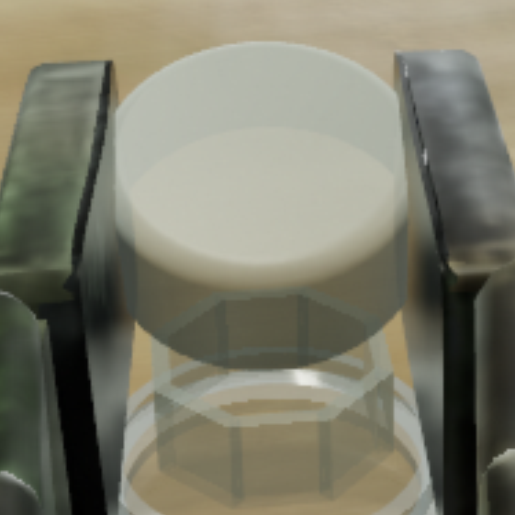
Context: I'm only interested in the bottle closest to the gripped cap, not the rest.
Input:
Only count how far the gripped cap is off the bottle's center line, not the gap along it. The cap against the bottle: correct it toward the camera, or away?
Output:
toward the camera

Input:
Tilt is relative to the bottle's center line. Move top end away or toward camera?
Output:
away
